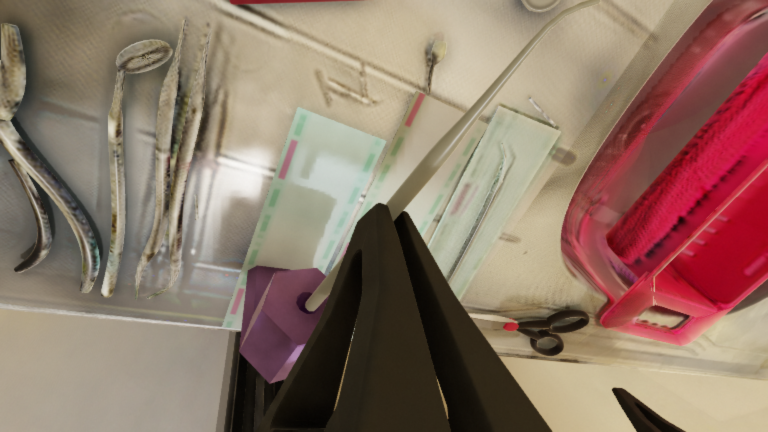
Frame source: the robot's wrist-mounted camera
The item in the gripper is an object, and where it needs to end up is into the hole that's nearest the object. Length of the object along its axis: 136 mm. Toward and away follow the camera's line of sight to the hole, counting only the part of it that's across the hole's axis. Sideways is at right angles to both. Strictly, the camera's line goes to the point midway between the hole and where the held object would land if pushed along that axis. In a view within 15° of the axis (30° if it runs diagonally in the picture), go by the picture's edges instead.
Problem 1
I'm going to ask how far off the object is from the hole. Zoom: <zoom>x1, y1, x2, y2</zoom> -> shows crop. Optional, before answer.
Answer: <zoom>260, 250, 360, 350</zoom>
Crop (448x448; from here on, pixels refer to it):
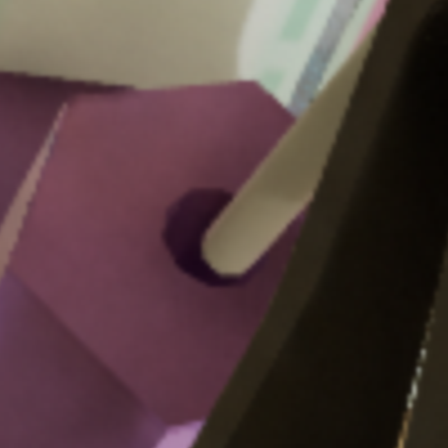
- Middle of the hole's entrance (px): (216, 236)
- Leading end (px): (225, 252)
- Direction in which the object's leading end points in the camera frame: [-0.51, 0.61, 0.61]
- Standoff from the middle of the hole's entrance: 4.8 mm
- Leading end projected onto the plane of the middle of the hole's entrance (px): (208, 278)
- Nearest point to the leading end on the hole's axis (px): (233, 211)

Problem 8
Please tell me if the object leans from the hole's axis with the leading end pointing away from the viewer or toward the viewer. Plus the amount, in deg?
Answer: Away, 1 degree

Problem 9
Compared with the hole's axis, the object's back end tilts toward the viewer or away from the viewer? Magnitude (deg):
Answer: Toward, 1 degree

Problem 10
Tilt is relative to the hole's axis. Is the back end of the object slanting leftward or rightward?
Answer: It slants rightward.

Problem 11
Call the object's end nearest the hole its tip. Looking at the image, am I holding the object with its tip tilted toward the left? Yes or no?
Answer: Yes

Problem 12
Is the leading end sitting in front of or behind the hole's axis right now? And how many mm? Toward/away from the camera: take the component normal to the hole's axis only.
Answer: In front, 4.4 mm

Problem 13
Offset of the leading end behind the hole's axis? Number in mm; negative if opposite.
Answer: -4.4
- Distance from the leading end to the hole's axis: 4.7 mm
